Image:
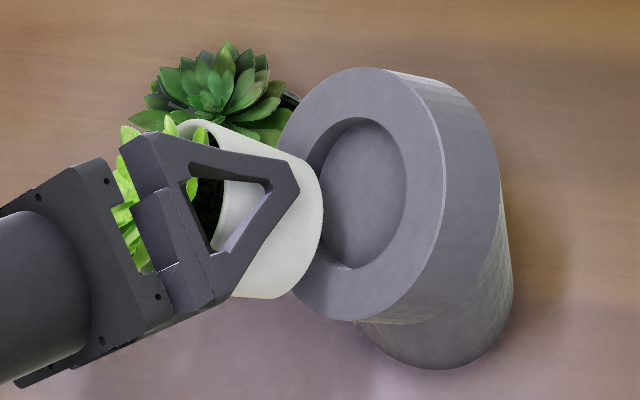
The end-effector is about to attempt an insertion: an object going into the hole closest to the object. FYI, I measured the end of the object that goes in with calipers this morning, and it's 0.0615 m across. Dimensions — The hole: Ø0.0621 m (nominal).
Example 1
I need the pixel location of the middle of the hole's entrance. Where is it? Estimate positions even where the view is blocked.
(350, 193)
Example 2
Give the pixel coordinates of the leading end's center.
(282, 228)
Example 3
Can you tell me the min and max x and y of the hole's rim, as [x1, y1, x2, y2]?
[298, 116, 406, 269]
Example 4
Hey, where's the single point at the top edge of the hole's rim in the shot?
(360, 116)
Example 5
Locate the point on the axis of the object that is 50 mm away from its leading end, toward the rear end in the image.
(180, 204)
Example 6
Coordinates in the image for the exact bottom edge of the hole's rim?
(341, 269)
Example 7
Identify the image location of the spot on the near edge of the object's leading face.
(323, 233)
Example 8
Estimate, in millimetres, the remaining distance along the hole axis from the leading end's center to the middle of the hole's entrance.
7.8 mm
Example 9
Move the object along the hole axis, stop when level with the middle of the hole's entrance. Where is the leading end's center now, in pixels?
(296, 230)
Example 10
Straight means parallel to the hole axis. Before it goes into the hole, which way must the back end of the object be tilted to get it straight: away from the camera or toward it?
The back end must be tilted 9.0° toward the camera.
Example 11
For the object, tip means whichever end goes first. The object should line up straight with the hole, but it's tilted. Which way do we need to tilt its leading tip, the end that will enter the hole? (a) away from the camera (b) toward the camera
a
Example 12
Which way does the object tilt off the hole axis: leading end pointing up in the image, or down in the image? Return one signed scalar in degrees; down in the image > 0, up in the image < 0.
5.5
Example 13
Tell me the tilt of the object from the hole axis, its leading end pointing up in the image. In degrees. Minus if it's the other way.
-5.5
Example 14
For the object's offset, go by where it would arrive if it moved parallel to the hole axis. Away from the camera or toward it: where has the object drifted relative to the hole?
Away from it
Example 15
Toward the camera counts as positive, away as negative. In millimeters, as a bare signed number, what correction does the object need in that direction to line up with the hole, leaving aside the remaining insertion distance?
29.3
